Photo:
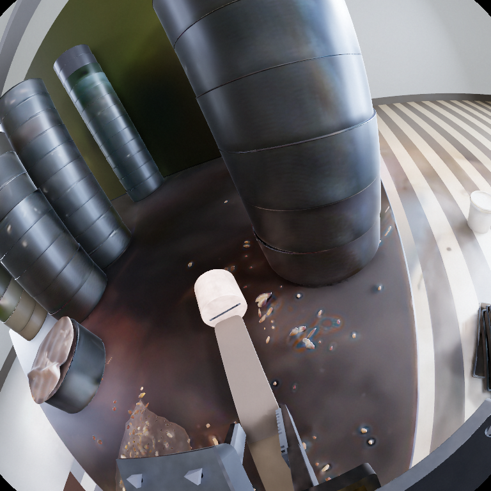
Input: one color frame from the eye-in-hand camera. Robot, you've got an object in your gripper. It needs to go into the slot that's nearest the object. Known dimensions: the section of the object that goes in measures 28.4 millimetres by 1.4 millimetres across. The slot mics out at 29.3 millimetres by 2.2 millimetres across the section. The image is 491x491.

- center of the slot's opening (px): (224, 312)
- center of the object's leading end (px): (226, 318)
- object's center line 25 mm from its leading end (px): (233, 339)
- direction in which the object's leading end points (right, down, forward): [-0.29, -0.52, 0.81]
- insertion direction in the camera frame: [-0.33, -0.50, 0.80]
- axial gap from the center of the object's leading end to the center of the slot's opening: 8.9 mm
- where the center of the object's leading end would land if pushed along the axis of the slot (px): (224, 312)
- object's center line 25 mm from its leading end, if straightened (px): (234, 339)
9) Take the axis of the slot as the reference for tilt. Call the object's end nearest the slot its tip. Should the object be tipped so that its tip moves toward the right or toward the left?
Its tip should move toward the left.
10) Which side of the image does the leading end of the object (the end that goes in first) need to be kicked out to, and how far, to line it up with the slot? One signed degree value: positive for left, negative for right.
3°
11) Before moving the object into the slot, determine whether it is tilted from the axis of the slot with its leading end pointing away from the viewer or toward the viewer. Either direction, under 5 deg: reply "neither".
neither
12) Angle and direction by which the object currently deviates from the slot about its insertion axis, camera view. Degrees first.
6° clockwise
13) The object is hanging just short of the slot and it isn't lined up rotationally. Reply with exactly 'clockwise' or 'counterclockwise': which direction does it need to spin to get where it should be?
counterclockwise
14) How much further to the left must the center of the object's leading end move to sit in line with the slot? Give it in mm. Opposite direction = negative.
-0.6
